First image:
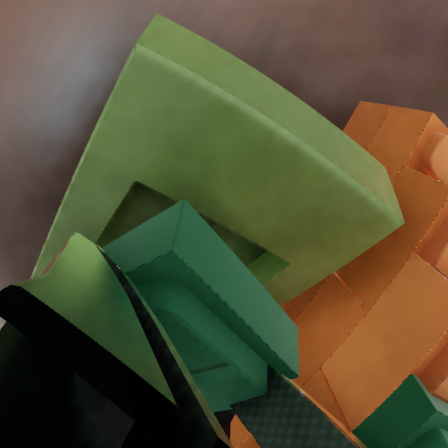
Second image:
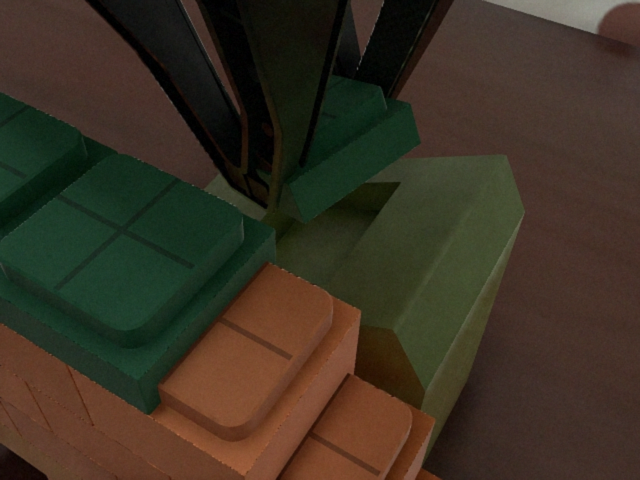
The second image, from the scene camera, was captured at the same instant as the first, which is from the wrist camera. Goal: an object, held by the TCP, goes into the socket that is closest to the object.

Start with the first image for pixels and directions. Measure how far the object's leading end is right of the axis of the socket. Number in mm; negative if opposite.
0.7
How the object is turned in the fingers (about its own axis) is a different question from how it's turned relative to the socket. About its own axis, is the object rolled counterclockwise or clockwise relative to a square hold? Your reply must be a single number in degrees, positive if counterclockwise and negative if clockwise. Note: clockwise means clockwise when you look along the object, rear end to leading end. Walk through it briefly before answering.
Across its leading end, its midline runs from (103, 246) to (223, 351)
Square in the fingers, that would run from (93, 253) to (233, 347)
So it's rolled about 9° clockwise
Answer: -9
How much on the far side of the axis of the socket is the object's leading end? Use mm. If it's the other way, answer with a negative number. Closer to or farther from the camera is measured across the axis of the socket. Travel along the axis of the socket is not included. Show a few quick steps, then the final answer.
The first image: leading end at (170, 306), socket at (174, 269)
The second image: leading end at (321, 163), socket at (307, 228)
Let g be the gap along the axis, d the offset away from the first image's camera, and s the offset to the right in the first image
s ≈ 0.7 mm
In the first image it looks 6.1 mm out along the axis: 0.8 g + 0.59 d = 6.1
In the second image it looks 9.3 mm across the axis (right is positive): -0.88 d - 0.47 s = 9.3
Solving: g = 15.7 mm, d = -10.9 mm
Answer: -10.9
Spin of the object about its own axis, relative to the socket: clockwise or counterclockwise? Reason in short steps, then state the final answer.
Across its leading end, its midline runs from (103, 246) to (223, 351)
Matched to the socket, that would run from (85, 263) to (244, 342)
So it's rolled about 20° clockwise
Answer: Clockwise
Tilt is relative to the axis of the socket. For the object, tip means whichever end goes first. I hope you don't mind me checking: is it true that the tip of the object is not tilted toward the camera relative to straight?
Yes
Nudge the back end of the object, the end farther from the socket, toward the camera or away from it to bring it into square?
Away from it
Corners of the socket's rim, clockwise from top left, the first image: (135, 180), (291, 263), (199, 326), (77, 272)
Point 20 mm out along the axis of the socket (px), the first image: (155, 354)
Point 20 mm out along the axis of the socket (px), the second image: (269, 158)
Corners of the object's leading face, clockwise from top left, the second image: (228, 183), (334, 115), (421, 143), (304, 224)
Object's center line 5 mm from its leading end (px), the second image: (313, 144)
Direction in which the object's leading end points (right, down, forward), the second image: [0.31, 0.78, 0.55]
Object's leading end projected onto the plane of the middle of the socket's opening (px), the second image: (349, 219)
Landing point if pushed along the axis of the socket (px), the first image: (184, 236)
